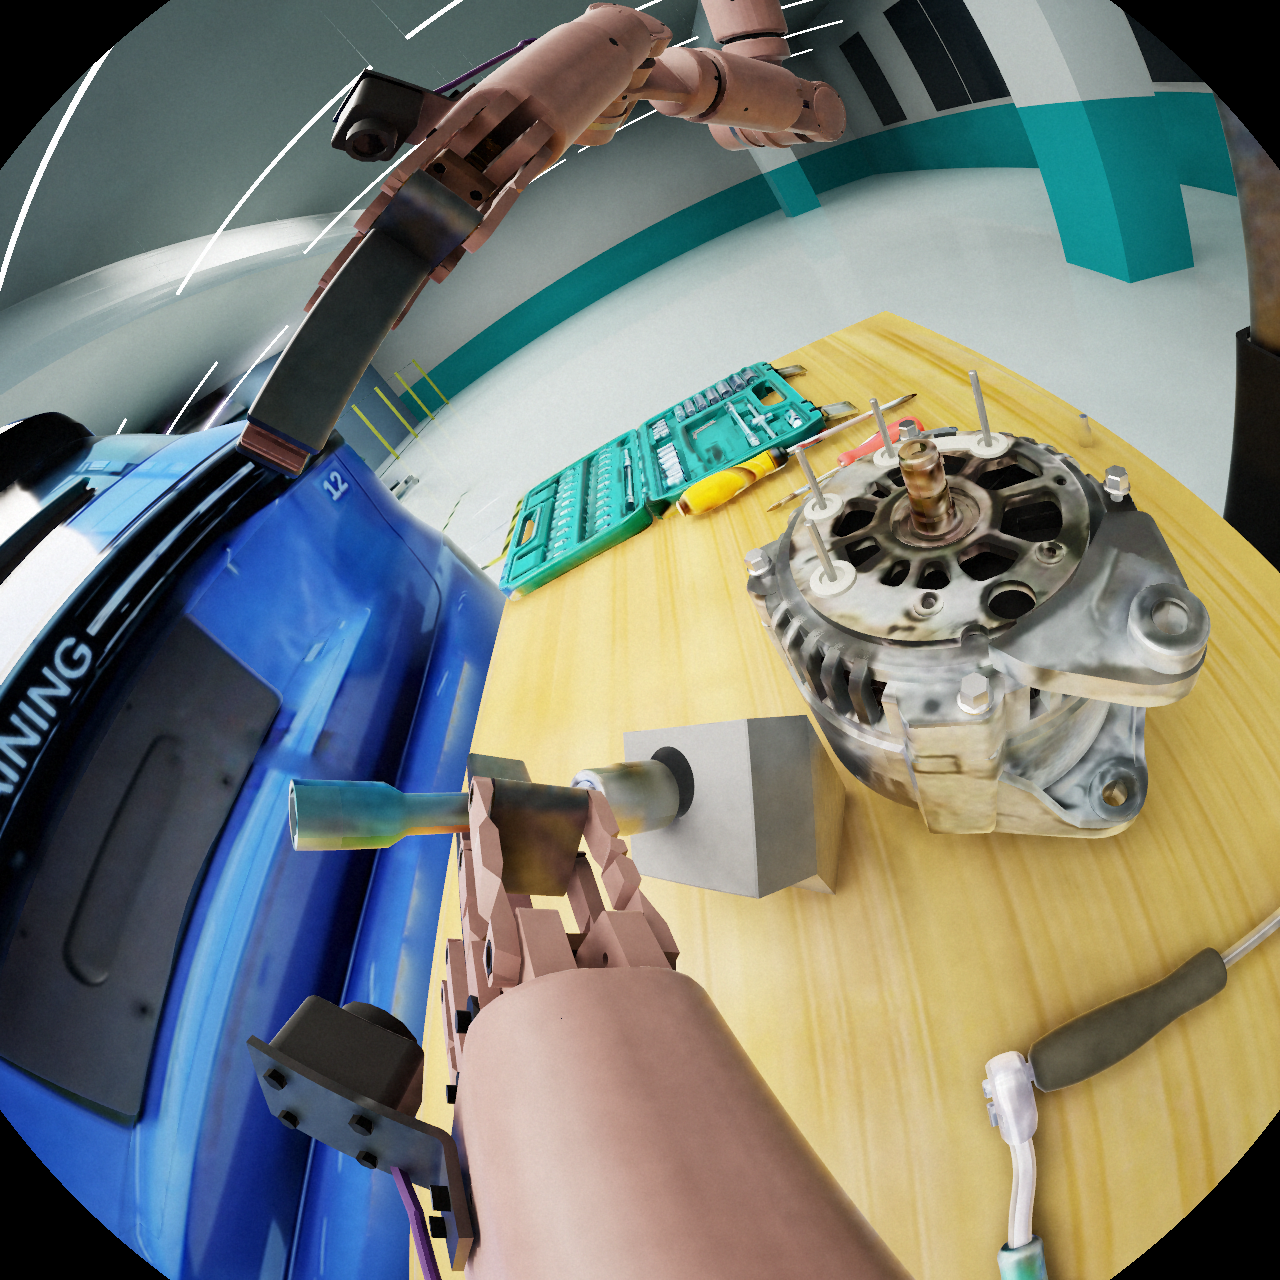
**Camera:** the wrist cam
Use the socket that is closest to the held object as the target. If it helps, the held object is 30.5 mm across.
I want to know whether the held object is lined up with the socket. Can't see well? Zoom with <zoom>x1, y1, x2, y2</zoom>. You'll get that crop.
<zoom>430, 610, 800, 980</zoom>
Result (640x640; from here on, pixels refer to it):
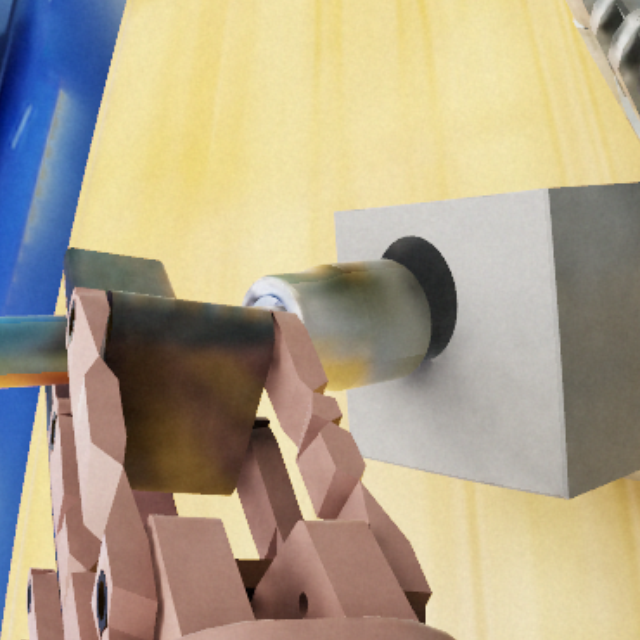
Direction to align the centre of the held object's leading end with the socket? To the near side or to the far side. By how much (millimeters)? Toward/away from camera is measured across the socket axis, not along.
Near side, 6 mm
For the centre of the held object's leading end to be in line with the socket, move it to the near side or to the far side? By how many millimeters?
Near side, 6 mm
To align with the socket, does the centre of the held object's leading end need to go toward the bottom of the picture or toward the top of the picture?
Up
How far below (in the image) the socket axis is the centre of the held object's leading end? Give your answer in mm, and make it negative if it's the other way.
4
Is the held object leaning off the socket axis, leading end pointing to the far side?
Yes
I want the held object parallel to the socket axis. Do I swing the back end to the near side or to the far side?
Far side
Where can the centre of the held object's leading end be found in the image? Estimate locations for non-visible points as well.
[389, 319]
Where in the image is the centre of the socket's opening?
[413, 299]
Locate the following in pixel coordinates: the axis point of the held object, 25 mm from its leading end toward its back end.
[309, 330]
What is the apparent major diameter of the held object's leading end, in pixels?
121 px
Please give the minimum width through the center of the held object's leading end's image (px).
82 px
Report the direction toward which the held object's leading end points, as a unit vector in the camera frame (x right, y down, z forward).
[0.75, 0.08, 0.65]
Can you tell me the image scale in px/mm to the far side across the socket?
2.6
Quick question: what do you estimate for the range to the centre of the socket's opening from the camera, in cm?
23.6 cm
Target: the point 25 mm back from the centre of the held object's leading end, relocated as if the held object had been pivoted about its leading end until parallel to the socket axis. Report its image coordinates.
[305, 330]
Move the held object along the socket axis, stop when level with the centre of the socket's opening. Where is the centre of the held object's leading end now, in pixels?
[400, 317]
